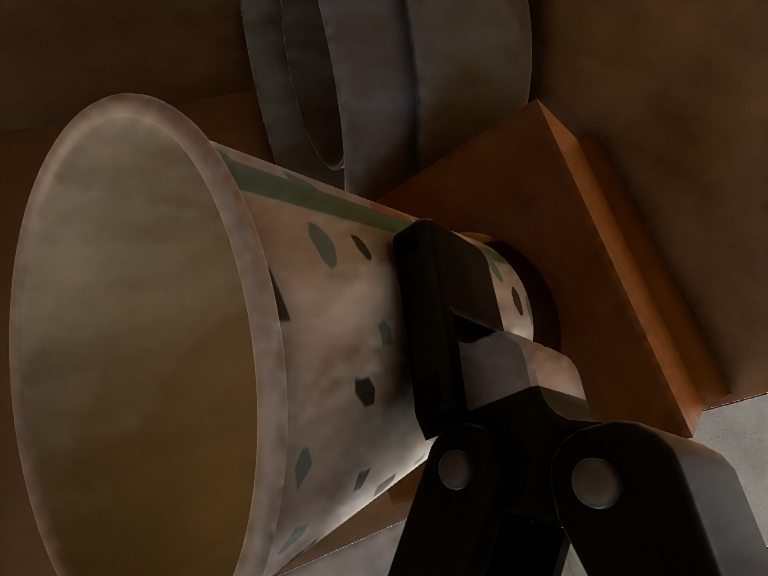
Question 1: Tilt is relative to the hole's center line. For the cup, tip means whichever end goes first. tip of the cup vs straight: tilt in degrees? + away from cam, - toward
-4°
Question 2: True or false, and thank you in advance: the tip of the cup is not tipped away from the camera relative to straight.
True
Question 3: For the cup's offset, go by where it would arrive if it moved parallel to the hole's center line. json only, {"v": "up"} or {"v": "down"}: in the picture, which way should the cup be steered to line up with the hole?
{"v": "down"}
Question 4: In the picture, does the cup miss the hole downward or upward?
It misses upward in the picture.
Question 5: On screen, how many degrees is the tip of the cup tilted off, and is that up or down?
2°, up
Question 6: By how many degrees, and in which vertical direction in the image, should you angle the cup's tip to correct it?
2° down
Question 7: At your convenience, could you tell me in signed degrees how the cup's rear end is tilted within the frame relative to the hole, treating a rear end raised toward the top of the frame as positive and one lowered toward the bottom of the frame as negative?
-2°
